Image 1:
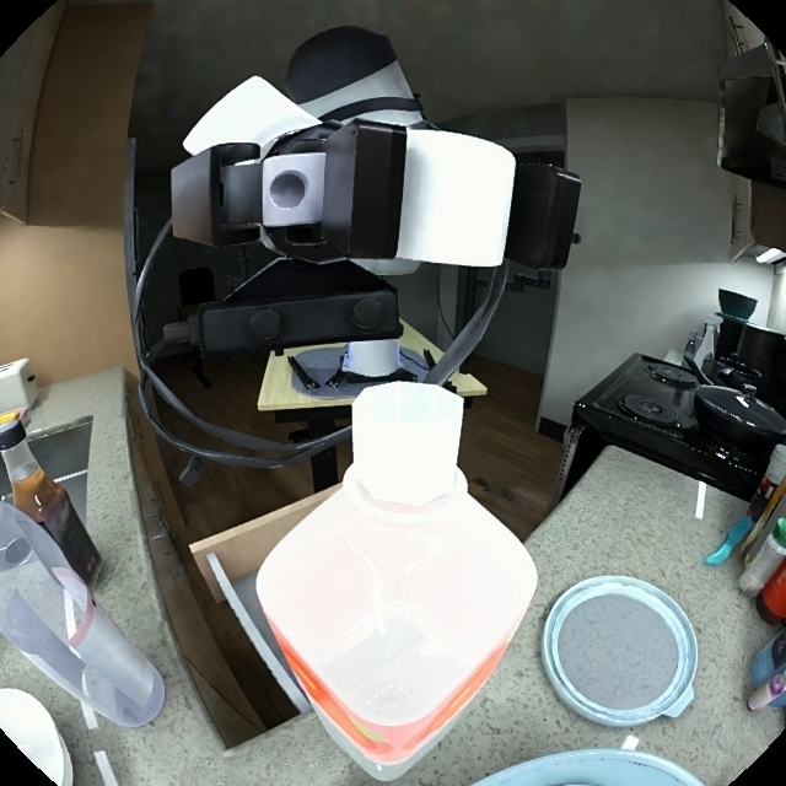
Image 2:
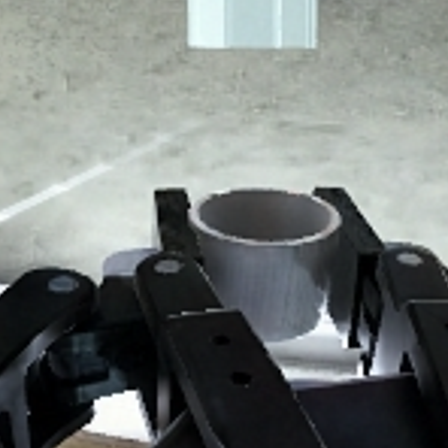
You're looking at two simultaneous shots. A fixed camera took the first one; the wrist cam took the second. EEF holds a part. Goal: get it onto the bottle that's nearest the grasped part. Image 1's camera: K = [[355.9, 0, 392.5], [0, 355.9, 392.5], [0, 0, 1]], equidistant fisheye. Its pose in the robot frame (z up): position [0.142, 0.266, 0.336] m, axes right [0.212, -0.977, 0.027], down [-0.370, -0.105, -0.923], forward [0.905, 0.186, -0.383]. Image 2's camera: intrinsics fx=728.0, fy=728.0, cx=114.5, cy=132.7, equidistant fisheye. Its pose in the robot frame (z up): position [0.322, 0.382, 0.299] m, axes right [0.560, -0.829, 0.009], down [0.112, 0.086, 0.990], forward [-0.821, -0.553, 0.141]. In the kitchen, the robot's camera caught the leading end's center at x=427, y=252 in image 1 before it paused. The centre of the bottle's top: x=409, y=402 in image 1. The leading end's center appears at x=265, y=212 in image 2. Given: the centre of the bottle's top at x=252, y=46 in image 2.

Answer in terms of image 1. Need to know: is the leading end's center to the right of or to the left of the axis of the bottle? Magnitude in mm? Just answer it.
2 mm right
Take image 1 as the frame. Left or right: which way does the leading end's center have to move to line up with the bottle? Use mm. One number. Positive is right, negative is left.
-2
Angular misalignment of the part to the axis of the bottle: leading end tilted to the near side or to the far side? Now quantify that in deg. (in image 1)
8 degrees to the far side
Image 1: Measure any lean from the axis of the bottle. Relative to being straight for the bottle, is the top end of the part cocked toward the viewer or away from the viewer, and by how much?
Toward the viewer, 8°
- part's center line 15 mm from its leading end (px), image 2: x=260, y=276
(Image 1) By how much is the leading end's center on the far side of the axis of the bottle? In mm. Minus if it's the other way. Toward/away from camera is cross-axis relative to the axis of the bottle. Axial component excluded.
2
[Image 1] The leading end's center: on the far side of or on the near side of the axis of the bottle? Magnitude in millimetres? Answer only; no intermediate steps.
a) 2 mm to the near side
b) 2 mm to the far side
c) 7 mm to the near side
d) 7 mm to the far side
b
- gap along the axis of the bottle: 34 mm
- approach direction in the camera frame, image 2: [-0.01, -0.99, -0.14]
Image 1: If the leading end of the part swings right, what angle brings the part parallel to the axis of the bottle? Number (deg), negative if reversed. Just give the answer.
4
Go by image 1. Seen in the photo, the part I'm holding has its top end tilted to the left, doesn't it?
No
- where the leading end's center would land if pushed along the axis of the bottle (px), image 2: x=268, y=46
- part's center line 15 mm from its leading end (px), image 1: x=434, y=184
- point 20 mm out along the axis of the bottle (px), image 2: x=251, y=144
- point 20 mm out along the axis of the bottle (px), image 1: x=413, y=317
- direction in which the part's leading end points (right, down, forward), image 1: [-0.08, 0.86, 0.51]
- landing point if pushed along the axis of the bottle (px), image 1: x=420, y=398
